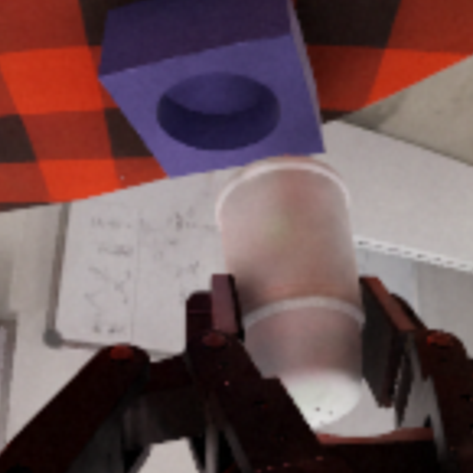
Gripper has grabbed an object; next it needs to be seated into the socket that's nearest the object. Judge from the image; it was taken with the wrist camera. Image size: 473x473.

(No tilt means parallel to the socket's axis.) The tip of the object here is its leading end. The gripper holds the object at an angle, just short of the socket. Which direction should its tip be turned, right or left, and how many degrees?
Right, 3 degrees
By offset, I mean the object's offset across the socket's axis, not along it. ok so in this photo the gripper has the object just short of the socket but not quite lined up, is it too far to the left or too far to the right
too far to the right
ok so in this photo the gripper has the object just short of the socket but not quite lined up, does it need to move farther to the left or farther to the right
farther to the left
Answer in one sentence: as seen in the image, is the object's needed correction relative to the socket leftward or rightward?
Its needed correction is leftward.
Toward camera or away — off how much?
4 mm toward the camera.
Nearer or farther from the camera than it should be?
nearer
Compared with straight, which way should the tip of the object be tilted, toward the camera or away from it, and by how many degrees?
Toward the camera, 11°
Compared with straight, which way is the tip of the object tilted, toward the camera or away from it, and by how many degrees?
Away from the camera, 11°
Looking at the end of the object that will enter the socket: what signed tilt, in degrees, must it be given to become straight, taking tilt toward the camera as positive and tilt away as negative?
11°
